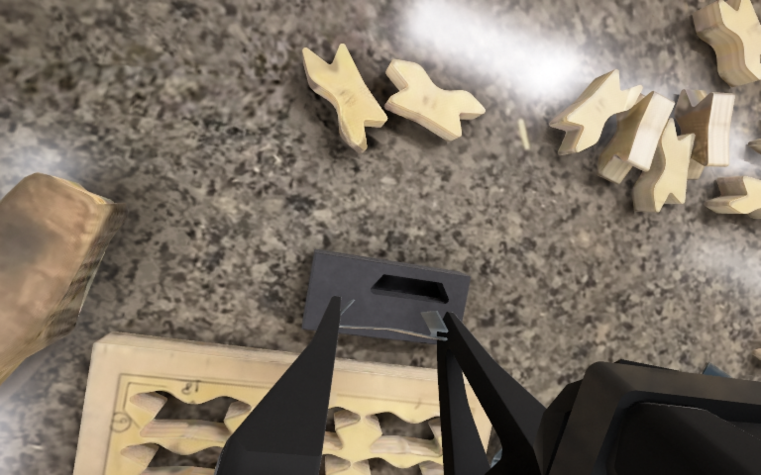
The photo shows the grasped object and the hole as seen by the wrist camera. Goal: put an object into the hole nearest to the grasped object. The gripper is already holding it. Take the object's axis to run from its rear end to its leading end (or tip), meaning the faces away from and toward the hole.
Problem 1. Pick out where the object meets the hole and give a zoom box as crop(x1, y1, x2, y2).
crop(250, 170, 500, 420)
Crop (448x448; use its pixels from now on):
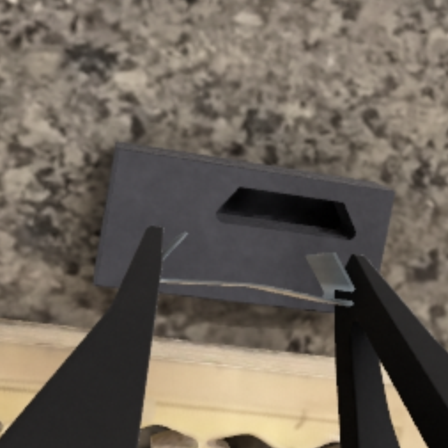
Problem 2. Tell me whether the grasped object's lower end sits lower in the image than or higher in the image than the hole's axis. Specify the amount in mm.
4.0 mm lower
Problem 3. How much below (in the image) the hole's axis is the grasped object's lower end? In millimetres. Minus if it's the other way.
4.0
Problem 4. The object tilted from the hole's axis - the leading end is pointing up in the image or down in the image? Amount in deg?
18 deg down
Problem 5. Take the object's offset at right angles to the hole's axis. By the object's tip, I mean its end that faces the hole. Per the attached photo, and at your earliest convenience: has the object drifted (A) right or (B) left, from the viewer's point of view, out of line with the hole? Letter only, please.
B
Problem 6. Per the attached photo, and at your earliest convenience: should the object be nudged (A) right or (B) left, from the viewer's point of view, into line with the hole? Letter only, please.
A
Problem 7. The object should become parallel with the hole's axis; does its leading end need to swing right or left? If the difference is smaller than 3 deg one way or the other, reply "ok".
ok
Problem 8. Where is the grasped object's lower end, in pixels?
(240, 268)
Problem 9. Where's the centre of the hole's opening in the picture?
(289, 213)
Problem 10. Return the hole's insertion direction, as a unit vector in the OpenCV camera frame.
[-0.18, -0.09, 0.98]
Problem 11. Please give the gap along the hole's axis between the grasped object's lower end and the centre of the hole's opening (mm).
40.0
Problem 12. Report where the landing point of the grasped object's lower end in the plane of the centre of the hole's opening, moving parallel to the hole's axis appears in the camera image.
(216, 228)
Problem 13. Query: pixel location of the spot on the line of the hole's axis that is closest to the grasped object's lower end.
(329, 248)
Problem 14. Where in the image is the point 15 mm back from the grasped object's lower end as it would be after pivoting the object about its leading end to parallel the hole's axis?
(252, 288)
